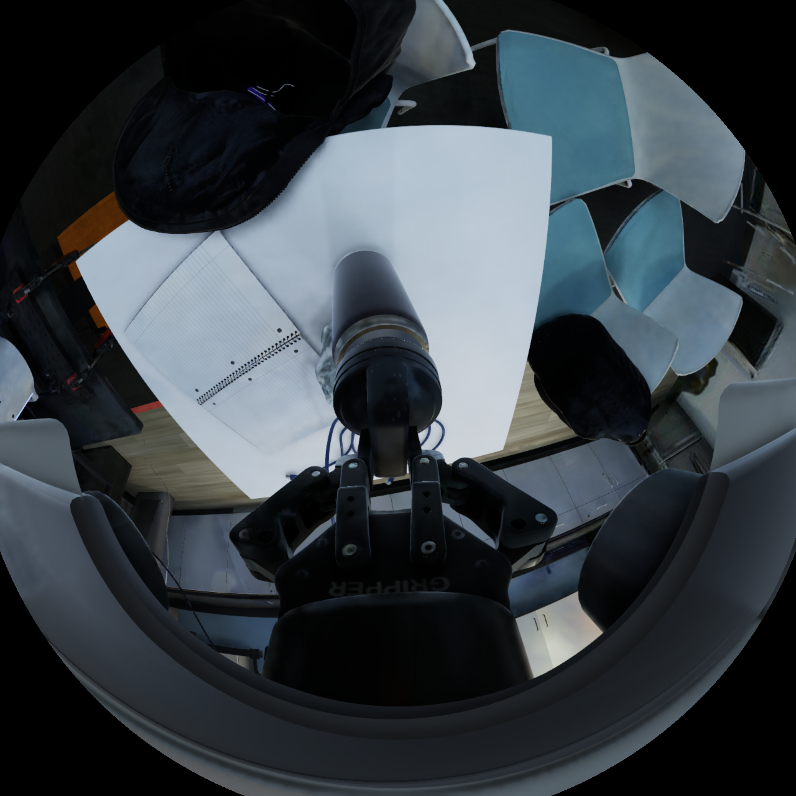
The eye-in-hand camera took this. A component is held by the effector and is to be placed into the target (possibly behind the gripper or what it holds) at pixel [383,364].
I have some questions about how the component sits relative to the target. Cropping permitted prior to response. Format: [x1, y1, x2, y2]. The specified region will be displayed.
[310, 290, 510, 490]
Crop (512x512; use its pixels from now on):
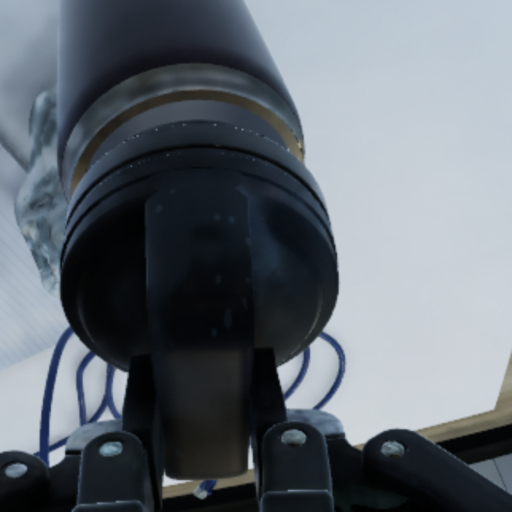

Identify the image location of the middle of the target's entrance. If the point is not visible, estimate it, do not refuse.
x=189, y=192

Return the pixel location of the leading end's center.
x=196, y=216

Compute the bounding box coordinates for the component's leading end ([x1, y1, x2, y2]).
[83, 119, 310, 297]

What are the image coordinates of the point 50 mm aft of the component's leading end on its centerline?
x=201, y=342

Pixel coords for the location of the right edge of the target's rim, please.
x=294, y=168

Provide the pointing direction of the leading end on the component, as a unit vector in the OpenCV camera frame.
[-0.05, -0.70, 0.72]

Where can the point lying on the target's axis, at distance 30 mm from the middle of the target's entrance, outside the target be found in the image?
x=203, y=253

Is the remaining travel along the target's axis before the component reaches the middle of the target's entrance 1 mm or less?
no

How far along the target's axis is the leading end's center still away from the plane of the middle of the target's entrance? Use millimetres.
19 mm

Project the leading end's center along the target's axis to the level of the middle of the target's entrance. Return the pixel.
x=188, y=179

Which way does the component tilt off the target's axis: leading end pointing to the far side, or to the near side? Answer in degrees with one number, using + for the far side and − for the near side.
2

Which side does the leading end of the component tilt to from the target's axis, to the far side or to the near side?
far side

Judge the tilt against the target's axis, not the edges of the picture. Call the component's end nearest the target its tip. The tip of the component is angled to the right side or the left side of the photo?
It is angled to the right side.

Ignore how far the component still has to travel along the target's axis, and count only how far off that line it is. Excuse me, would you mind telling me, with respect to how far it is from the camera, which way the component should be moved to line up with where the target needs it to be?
Farther from the camera
